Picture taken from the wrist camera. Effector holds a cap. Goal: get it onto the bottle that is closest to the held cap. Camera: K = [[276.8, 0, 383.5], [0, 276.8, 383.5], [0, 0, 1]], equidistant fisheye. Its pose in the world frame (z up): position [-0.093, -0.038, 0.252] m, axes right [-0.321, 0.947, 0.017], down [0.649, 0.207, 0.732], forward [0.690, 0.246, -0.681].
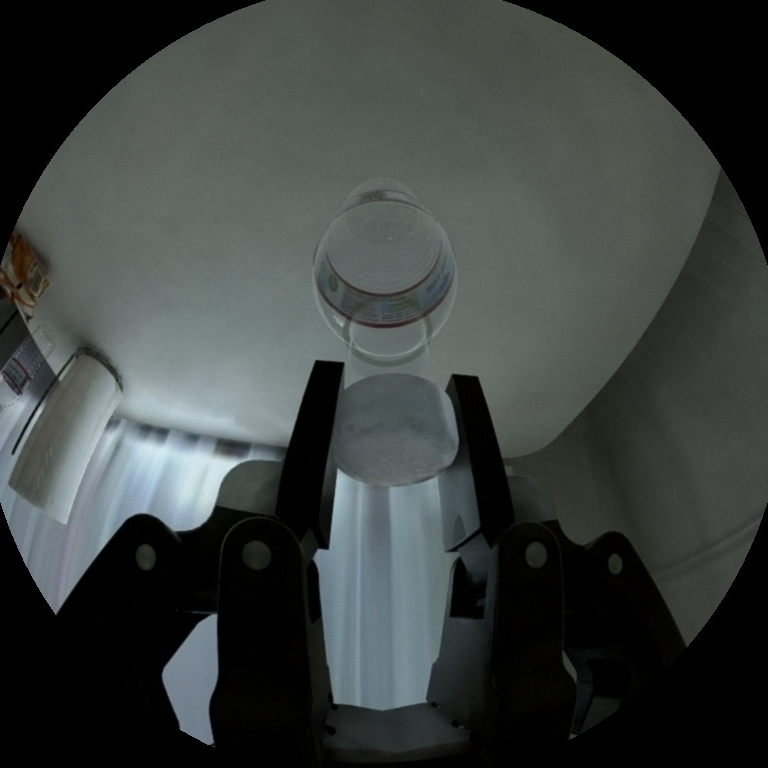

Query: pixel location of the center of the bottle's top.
[388, 355]

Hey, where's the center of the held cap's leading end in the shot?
[393, 418]

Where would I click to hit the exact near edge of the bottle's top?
[387, 322]

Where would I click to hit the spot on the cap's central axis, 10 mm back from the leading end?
[393, 453]

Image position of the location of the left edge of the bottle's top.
[348, 357]

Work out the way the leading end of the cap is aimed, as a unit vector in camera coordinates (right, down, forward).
[0.00, -0.67, 0.74]

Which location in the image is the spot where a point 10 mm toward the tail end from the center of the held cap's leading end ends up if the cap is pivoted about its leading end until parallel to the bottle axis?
[394, 455]

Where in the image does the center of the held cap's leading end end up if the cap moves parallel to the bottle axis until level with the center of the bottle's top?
[390, 360]

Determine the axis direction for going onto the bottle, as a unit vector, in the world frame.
[0.00, 0.00, -1.00]

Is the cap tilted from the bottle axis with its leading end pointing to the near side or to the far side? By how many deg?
5.1° to the far side

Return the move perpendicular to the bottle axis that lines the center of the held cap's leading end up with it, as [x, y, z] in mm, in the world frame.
[-1.4, -0.9, 0.0]

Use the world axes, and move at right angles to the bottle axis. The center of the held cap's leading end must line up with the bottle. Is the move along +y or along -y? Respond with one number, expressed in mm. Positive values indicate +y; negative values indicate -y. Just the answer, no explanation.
-0.9

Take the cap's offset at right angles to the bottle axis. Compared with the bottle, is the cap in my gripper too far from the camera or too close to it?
It's too far from the camera.

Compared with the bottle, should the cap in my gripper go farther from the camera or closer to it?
It should go closer to the camera.

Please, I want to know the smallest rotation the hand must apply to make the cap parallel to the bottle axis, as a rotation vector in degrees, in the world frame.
[-3, 4, 0]

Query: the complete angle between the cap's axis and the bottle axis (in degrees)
5.2
